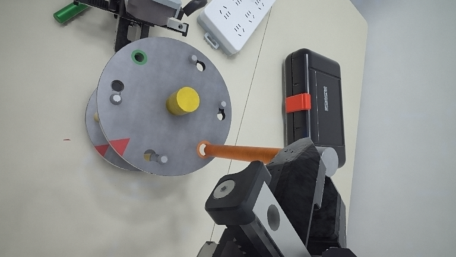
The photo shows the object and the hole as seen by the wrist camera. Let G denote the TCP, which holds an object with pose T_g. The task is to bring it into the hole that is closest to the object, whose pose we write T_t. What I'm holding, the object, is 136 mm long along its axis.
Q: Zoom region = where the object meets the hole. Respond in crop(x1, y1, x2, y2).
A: crop(160, 100, 260, 200)
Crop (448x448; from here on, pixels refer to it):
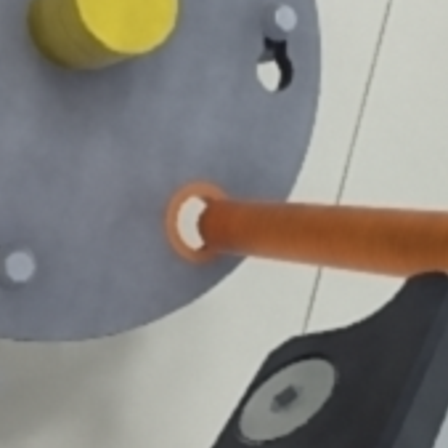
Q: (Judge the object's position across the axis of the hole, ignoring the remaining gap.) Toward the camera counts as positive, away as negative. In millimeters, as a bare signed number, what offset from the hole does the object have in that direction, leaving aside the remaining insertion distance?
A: -1.7
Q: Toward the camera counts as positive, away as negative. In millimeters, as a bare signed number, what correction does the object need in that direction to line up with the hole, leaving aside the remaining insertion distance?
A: 1.7
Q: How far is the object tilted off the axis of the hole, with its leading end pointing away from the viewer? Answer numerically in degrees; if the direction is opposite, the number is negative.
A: +1.4
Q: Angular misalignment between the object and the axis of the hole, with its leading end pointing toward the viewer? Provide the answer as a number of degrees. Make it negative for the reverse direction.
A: -1.4
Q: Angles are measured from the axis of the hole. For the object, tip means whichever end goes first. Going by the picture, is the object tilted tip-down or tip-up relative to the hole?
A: tip-up
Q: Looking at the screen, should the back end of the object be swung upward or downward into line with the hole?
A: upward
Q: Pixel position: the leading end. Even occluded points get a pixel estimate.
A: (213, 224)
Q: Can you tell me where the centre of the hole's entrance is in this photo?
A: (201, 222)
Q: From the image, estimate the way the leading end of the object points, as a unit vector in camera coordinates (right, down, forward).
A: [-0.56, 0.03, 0.83]
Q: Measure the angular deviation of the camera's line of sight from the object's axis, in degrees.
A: 29.3
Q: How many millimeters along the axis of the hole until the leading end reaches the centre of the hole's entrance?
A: 2.5 mm
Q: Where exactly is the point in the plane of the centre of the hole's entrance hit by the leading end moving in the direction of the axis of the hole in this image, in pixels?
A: (208, 224)
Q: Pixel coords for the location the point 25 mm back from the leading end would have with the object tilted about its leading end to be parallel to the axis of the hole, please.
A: (274, 220)
